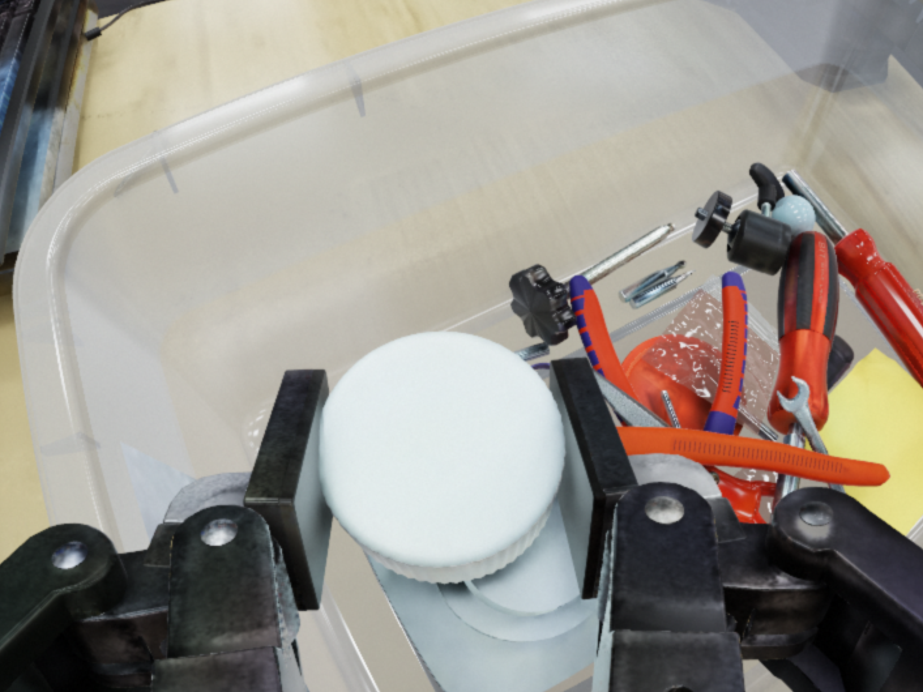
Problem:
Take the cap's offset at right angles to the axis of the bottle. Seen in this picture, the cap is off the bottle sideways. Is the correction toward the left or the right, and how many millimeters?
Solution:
Toward the right, 16 mm
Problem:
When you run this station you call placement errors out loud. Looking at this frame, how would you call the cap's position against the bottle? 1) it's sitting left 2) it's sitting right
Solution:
1
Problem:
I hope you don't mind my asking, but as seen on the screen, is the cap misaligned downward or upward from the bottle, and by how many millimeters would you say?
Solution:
Upward, 11 mm
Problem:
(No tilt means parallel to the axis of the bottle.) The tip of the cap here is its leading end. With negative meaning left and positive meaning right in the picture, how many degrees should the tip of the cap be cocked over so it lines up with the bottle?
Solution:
-3.8°
